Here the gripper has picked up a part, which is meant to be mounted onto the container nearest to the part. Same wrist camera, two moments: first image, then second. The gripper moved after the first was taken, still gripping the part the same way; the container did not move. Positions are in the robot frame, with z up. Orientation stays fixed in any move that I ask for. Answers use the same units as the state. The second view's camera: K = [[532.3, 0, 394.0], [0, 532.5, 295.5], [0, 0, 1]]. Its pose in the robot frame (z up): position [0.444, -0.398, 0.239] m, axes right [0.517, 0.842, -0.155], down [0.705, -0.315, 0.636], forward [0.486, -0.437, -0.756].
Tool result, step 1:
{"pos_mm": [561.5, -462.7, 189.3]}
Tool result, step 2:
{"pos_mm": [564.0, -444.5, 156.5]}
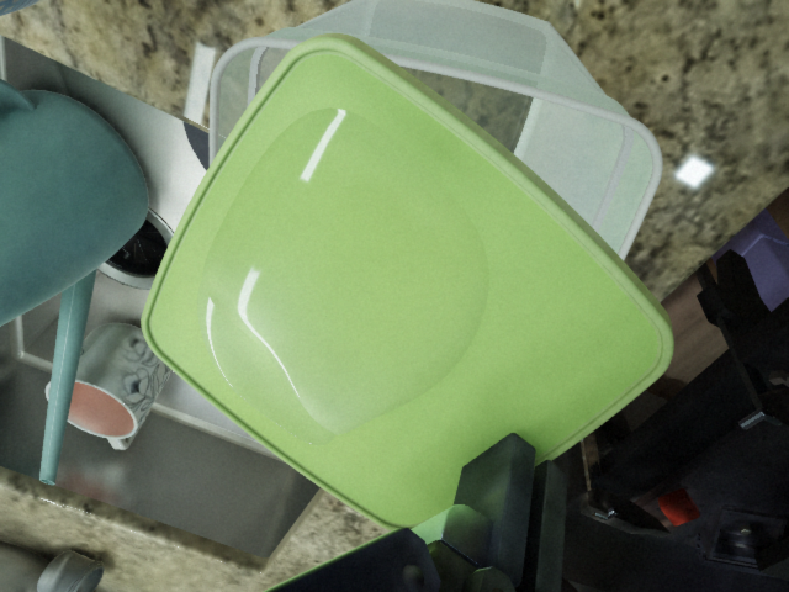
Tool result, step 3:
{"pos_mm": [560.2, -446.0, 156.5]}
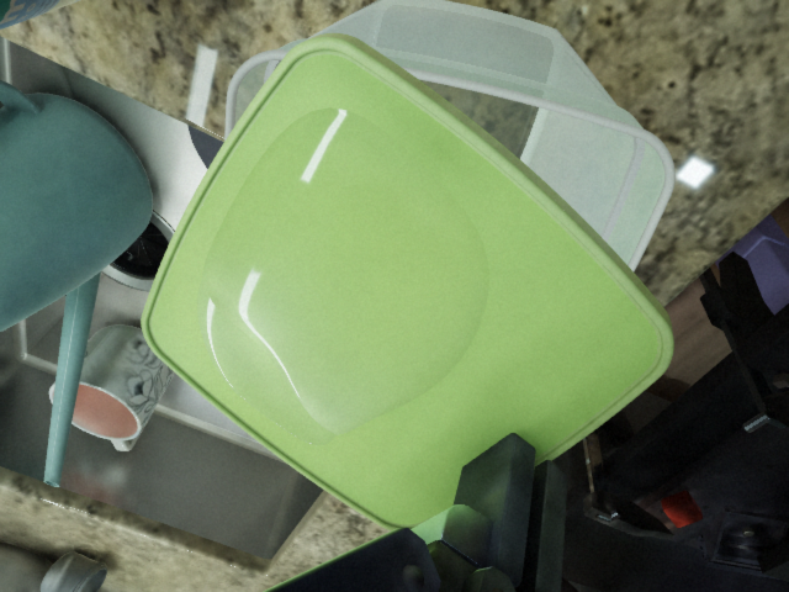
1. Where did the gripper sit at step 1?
[561.5, -462.7, 189.3]
